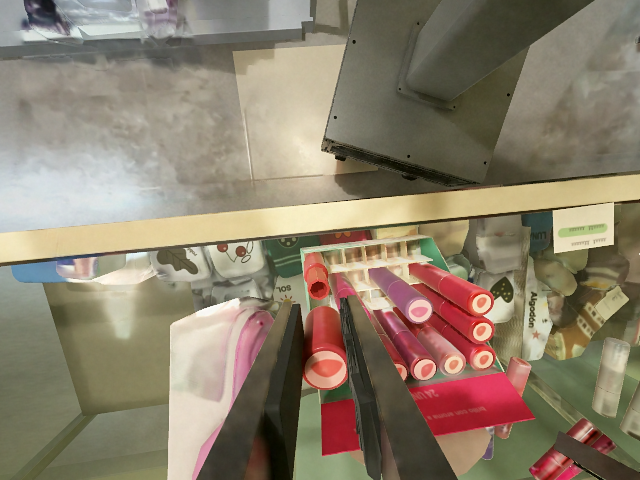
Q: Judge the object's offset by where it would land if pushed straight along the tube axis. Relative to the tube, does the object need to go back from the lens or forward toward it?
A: Forward toward the lens, 6 mm.
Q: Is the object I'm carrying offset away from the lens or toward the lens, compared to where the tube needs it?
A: It's offset away from the lens.
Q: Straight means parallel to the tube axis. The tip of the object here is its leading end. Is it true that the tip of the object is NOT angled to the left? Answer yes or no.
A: yes
